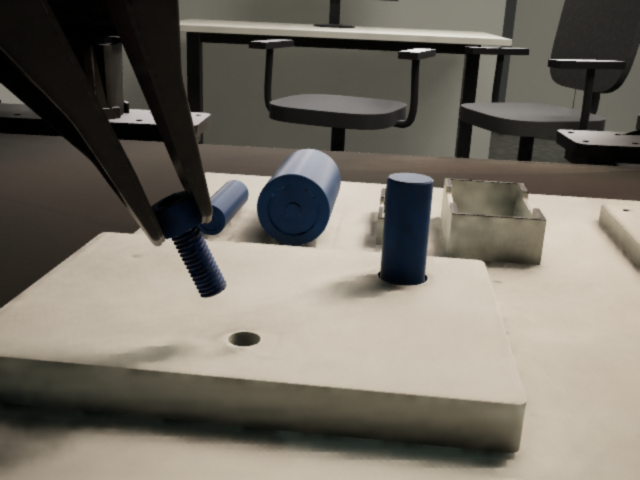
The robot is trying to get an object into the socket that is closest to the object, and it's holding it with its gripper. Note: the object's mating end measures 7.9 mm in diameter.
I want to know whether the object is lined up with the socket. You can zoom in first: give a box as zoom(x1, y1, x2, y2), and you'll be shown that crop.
zoom(40, 140, 280, 380)
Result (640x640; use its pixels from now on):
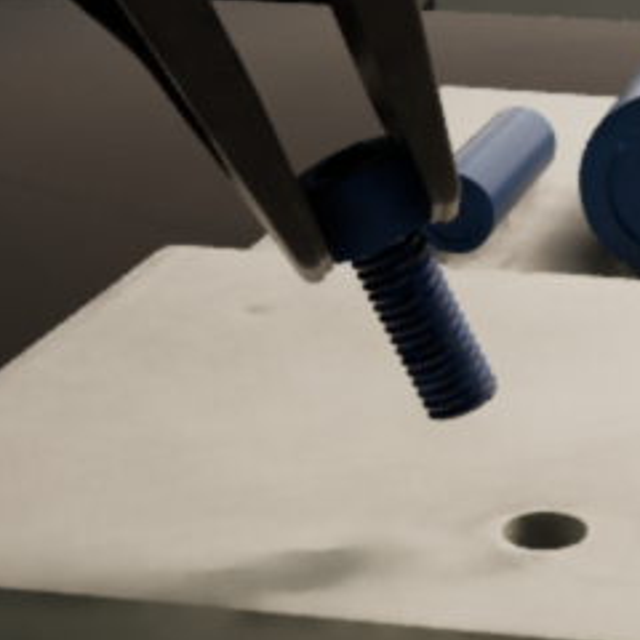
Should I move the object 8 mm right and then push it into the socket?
No. Swing the object's upper end 24° right, pivoting on its leading end. Then make that move, and push it straight in.
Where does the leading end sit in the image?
(464, 401)
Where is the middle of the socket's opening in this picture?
(544, 529)
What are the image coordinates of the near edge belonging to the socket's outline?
(545, 549)
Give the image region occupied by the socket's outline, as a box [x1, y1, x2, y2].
[501, 511, 587, 548]
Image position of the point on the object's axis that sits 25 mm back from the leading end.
(357, 188)
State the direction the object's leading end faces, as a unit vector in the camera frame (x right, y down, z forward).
[0.37, 0.86, 0.36]
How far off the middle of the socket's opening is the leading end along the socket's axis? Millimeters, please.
14 mm
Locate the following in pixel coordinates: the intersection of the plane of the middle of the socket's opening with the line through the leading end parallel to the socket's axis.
(465, 529)
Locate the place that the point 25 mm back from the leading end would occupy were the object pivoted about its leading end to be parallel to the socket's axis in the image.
(463, 165)
